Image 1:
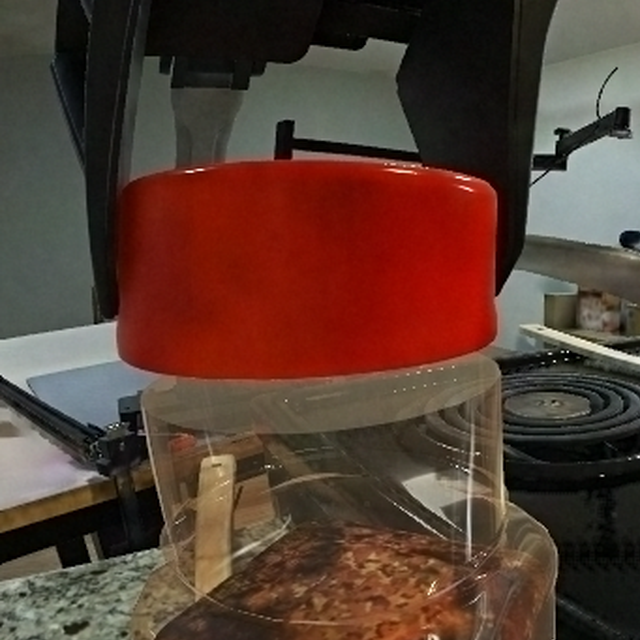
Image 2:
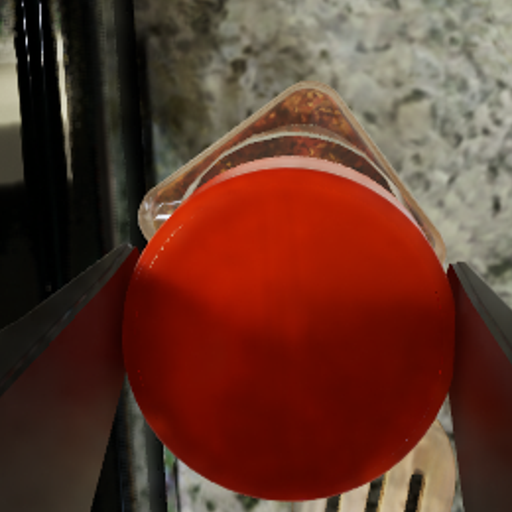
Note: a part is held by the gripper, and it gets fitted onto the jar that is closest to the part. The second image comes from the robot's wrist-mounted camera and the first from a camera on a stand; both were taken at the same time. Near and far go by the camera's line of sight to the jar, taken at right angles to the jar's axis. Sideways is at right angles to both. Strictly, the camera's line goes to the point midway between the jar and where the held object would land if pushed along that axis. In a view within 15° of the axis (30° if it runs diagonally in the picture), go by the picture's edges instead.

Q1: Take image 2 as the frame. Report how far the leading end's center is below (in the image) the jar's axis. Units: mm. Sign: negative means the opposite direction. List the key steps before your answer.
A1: Leading end at (291, 305), jar at (293, 266)
Gap along the axis ≈ 4.0 mm
Pushed straight on, it lands at (291, 300)
Its miss has a component of 33.9 px down in the image
Scale that way ≈ 5.07 px/mm
Offset = 33.9 / 5.07 = 6.7 mm
Answer: 6.7
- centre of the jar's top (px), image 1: (319, 371)
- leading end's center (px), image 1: (307, 335)
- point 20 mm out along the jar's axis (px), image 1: (315, 223)
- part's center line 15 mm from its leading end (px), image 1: (306, 232)
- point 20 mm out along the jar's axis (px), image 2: (292, 290)
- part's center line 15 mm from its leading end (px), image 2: (289, 327)
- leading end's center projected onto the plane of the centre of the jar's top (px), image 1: (309, 362)
